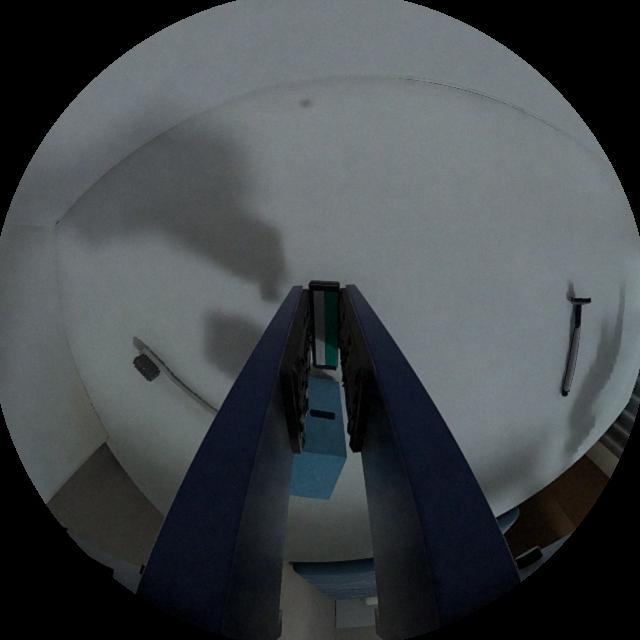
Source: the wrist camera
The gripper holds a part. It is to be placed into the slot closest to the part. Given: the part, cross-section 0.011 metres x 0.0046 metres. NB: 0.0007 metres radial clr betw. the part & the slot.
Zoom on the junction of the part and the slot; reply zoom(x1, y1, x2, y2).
zoom(250, 240, 460, 450)
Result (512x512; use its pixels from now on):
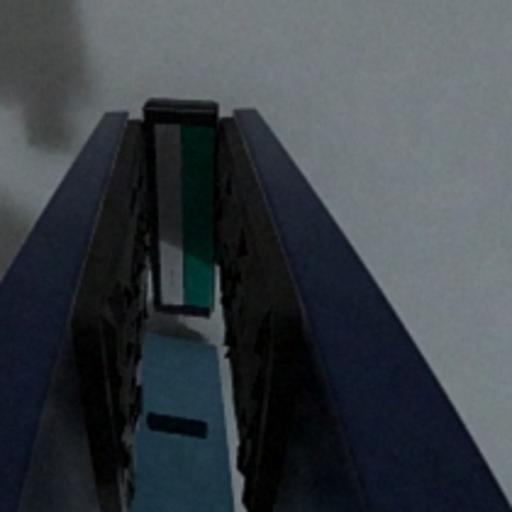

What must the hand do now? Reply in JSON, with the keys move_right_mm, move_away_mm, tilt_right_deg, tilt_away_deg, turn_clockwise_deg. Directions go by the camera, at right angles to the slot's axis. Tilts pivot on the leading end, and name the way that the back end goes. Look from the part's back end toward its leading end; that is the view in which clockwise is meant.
{"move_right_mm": 3.8, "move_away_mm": -1.4, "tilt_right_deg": 10, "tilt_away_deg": 18, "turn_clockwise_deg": -9}

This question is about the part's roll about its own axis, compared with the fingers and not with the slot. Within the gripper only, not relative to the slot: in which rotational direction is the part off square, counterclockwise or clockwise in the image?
Clockwise

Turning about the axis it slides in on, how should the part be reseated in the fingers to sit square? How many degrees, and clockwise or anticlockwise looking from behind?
12 degrees anticlockwise

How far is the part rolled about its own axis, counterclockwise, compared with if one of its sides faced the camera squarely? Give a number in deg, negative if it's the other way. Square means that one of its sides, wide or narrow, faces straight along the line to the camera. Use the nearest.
-11

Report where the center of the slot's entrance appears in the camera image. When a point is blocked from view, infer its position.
(177, 425)

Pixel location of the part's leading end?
(183, 308)

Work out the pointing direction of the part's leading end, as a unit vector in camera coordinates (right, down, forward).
[0.03, 0.87, 0.49]

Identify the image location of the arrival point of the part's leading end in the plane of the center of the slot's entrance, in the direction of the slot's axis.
(159, 416)
